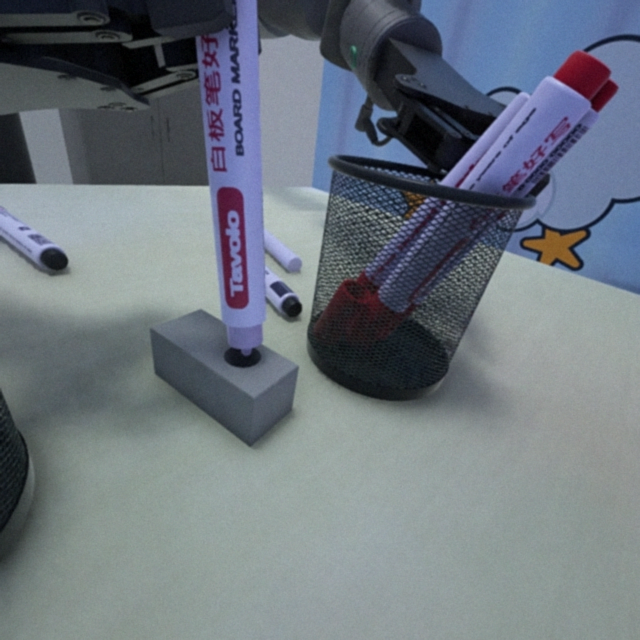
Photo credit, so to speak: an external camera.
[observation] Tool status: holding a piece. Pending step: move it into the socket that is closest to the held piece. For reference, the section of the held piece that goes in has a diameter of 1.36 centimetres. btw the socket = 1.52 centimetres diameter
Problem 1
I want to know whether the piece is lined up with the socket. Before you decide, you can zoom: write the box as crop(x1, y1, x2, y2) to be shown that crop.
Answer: crop(150, 260, 320, 430)
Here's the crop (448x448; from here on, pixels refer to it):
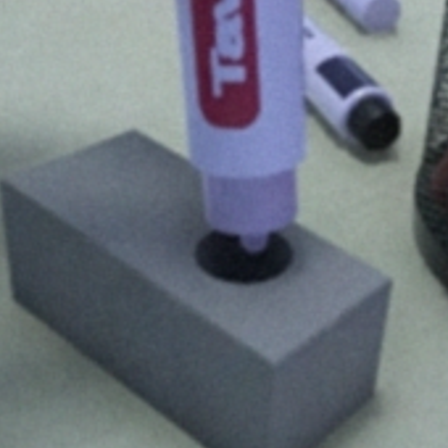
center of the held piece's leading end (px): [254, 250]
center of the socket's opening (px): [244, 253]
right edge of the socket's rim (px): [294, 254]
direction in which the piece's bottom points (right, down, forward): [-0.04, 0.91, 0.41]
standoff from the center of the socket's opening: 1.4 mm
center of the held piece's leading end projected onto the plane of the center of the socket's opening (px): [254, 257]
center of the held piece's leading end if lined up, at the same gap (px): [245, 245]
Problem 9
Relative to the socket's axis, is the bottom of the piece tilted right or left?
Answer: right
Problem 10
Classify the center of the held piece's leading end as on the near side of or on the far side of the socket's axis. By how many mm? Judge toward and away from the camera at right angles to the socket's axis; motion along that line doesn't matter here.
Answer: 1.1 mm to the near side
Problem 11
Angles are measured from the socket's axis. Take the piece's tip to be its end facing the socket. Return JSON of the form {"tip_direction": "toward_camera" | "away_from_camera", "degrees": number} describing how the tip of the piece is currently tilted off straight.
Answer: {"tip_direction": "toward_camera", "degrees": 7}
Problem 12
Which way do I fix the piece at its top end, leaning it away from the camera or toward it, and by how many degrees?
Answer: Toward the camera, 7°
